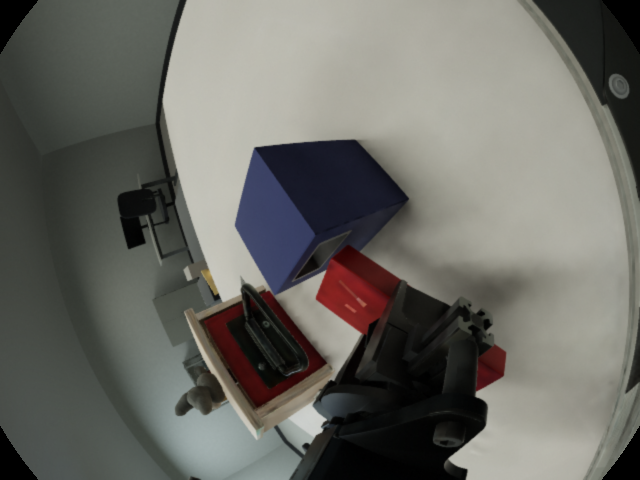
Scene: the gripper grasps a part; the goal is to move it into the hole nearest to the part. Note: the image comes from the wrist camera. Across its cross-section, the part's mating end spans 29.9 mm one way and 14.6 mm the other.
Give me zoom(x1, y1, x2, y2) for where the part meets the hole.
zoom(250, 210, 430, 390)
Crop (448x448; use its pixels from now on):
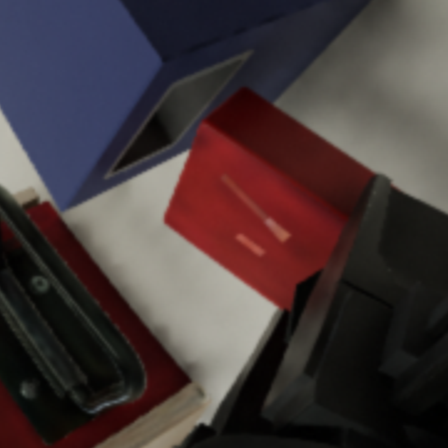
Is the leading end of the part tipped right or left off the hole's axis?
Left
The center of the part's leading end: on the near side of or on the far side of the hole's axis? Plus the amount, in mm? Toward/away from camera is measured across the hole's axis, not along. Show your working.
Leading end at [199, 154], hole at [173, 119]
Gap along the axis ≈ 7.7 mm
Pushed straight in, it lands at [176, 121]
Its miss has a component of 3.2 px to the far side
Scale that way ≈ 1.21 px/mm
Offset = 3.2 / 1.21 = 2.6 mm
Answer: Far side, 2.6 mm
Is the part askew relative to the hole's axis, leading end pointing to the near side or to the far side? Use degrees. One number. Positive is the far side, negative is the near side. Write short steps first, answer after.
If it were straight, the part would be seen about 81° from end-on
It's seen about 78° from end-on
Its back end leans 81 - 78 = 3° to the near side, so its leading end points to the far side
Answer: 3
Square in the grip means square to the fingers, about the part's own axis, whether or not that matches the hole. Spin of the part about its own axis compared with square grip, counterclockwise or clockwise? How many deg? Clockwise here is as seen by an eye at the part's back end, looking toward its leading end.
Counterclockwise, 2°
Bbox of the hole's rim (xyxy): [108, 57, 245, 174]
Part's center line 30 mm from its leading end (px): [329, 249]
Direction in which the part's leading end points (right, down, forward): [-0.78, -0.55, 0.31]
